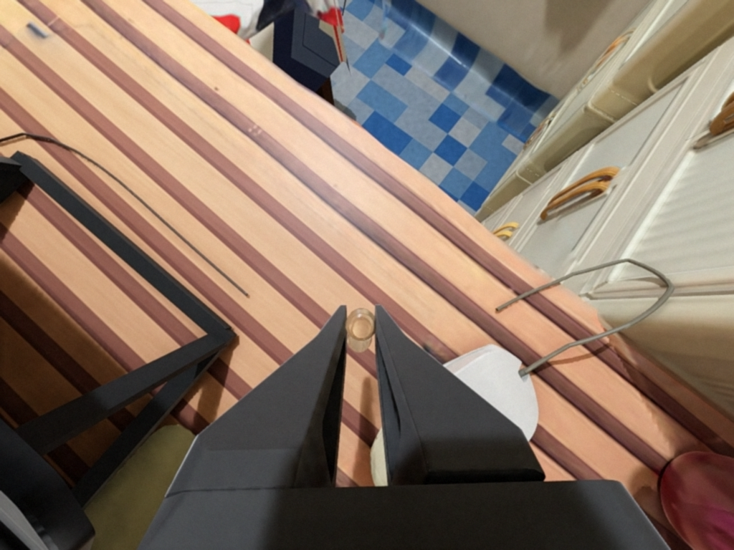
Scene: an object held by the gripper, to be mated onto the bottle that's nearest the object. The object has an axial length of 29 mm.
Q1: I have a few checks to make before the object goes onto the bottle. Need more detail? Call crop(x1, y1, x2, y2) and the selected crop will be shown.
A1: crop(310, 270, 420, 380)
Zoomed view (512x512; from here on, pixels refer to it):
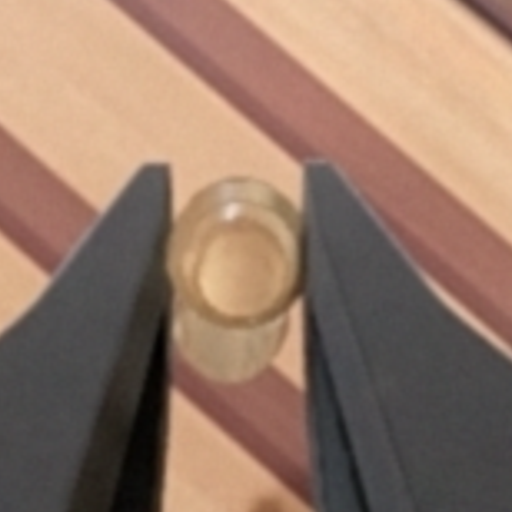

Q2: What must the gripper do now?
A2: Shift the object 1 mm left and 10 mm down in the image. Then guide it straight on.
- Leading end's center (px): (239, 242)
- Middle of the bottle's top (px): (229, 332)
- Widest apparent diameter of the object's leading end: 132 px
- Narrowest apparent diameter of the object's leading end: 129 px
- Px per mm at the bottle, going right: 9.3
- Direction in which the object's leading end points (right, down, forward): [-0.03, 0.11, 0.99]

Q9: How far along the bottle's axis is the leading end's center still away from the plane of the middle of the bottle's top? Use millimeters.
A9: Can't tell exactly when looking along the axis: probably 0 to 4 mm. A side view would settle it.
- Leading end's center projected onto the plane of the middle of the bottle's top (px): (239, 240)
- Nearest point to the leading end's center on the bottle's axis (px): (229, 336)
